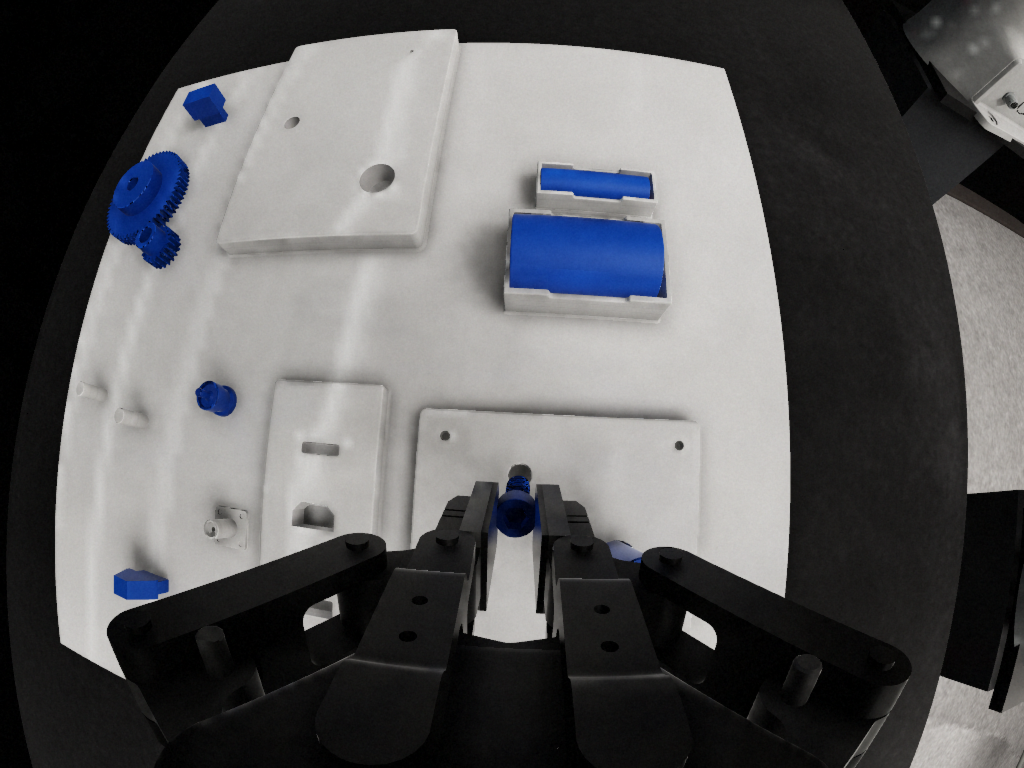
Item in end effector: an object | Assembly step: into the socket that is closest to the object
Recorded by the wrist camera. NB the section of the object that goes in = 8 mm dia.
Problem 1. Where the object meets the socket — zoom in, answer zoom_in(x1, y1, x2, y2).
zoom_in(470, 420, 570, 520)
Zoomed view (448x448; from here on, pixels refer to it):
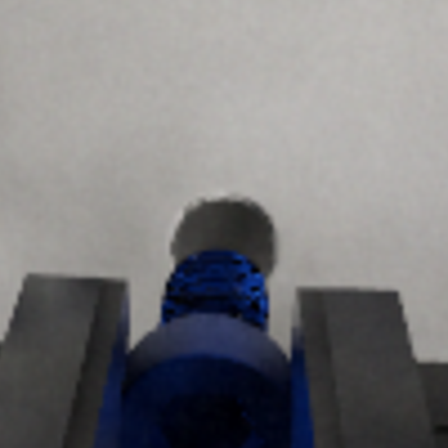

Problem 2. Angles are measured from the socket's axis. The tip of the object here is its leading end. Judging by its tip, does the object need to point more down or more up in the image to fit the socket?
down

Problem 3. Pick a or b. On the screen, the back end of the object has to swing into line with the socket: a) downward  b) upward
b

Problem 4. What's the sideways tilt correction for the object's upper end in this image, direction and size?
Right, 2°

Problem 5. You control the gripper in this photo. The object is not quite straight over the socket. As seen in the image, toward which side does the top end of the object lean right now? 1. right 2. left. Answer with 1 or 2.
2

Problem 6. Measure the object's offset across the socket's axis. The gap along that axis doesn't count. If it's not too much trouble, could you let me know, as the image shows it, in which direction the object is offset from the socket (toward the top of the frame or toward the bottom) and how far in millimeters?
Toward the bottom of the frame, 4 mm

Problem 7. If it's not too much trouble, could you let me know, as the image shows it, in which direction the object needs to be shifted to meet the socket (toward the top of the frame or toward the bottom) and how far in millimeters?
Toward the top of the frame, 4 mm

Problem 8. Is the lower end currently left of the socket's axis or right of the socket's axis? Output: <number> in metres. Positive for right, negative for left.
-0.001

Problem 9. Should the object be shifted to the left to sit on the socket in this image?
No

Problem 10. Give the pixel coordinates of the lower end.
(216, 296)

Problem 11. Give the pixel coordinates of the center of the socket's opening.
(223, 246)

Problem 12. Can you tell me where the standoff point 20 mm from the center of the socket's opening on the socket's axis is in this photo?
(224, 238)

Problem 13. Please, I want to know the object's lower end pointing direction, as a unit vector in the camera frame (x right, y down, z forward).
[0.04, -0.13, 0.99]

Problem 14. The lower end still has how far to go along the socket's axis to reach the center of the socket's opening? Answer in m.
Hard to tell from nearly end-on: about 0.005 to 0.024 m. A side view would settle it.

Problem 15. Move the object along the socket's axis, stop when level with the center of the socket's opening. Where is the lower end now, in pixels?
(215, 297)

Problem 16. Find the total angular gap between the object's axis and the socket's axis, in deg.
20°
